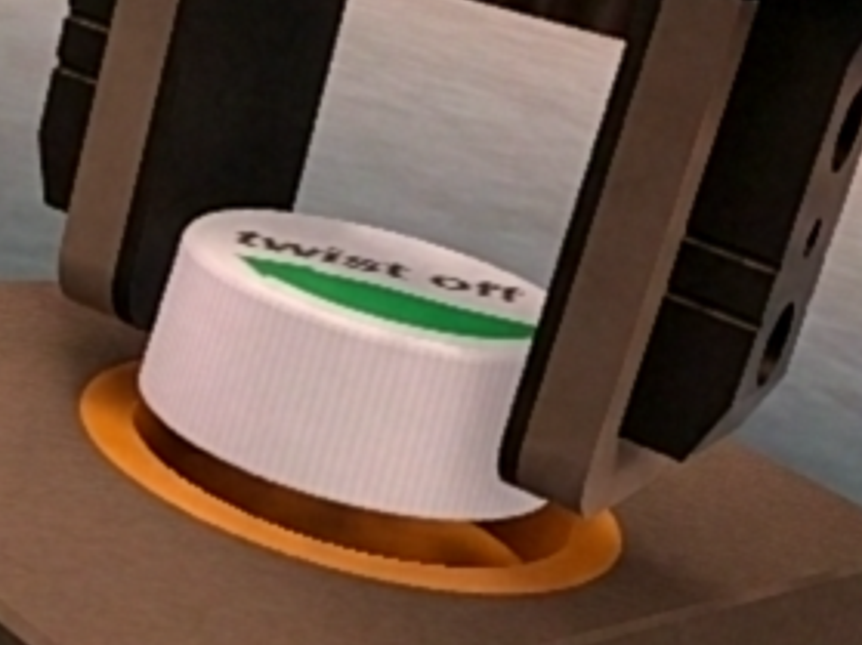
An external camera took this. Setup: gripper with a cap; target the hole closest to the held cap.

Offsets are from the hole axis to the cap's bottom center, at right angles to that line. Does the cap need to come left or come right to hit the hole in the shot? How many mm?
Right, 1.2 mm
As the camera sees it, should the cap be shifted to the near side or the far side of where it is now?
the far side
